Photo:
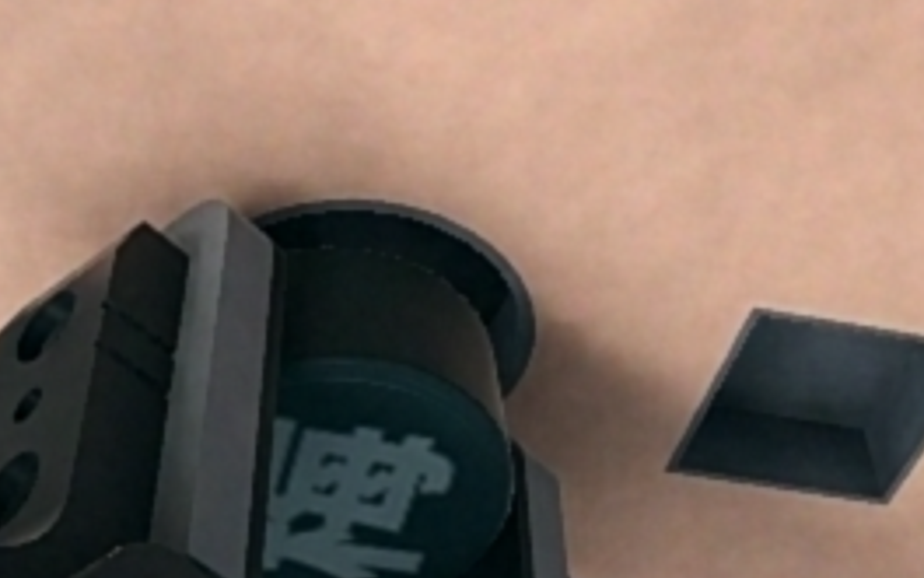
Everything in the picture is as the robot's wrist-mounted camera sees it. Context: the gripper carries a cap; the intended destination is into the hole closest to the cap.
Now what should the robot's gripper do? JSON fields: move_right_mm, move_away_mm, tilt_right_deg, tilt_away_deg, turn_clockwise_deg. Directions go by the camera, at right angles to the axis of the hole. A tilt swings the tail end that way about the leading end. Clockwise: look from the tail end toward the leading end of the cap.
{"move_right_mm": 2.3, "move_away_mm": 0.2, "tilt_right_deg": -3, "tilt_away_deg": 5, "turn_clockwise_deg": 0}
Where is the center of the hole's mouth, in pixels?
(351, 336)
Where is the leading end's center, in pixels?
(324, 379)
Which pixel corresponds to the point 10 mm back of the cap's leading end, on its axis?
(329, 460)
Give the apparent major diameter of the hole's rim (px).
339 px
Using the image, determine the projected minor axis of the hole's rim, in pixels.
236 px
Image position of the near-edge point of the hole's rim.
(354, 210)
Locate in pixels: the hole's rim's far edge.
(348, 446)
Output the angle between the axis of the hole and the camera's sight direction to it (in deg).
46.2 degrees
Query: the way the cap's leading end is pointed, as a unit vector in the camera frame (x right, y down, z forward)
[-0.05, -0.61, 0.79]
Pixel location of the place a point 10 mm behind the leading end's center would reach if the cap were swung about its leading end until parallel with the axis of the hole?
(322, 468)
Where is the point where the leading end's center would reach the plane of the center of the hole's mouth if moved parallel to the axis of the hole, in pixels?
(325, 335)
